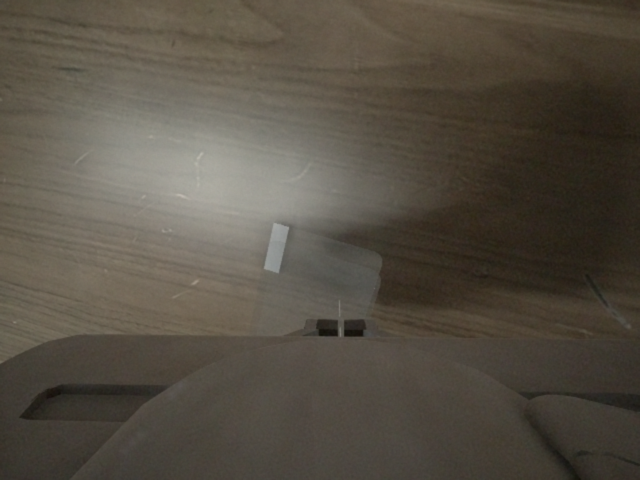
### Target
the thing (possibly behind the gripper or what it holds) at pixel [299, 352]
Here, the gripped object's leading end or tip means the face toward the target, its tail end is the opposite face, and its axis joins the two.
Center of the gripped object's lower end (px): (293, 380)
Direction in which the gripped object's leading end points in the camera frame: [0.24, -0.25, 0.94]
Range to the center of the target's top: 24.2 cm
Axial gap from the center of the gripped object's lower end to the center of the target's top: 25.1 mm
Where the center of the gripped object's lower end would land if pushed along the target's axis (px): (303, 354)
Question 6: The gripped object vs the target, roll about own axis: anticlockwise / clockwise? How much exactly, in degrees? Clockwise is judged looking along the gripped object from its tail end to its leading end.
Anticlockwise, 1°
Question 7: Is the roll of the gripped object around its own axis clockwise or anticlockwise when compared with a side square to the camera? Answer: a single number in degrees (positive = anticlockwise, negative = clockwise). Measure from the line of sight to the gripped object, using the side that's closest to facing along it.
11
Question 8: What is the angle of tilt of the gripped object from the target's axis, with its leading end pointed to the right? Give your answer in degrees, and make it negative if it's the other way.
4
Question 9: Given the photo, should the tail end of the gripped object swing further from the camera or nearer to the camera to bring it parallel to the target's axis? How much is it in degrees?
Further, 1°
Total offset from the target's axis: 2.8 mm
